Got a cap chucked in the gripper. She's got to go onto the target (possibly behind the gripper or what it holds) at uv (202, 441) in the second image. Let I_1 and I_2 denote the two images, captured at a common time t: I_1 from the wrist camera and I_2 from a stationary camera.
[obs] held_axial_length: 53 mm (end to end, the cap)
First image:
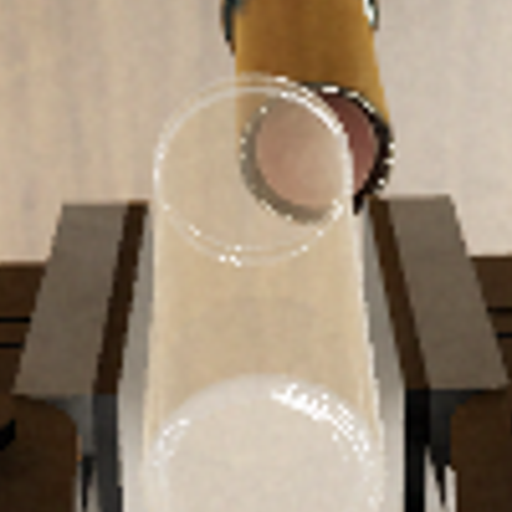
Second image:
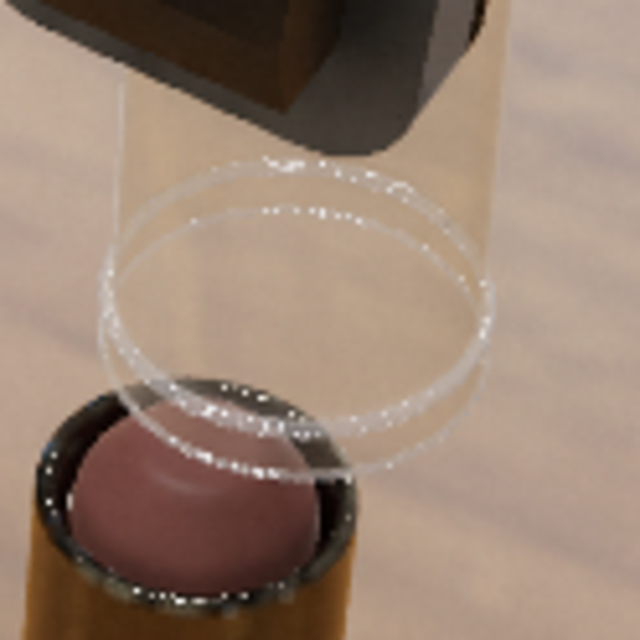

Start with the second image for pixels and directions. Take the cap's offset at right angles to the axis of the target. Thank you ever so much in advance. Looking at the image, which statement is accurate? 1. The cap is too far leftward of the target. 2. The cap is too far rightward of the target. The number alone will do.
2
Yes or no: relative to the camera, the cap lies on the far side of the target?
Yes
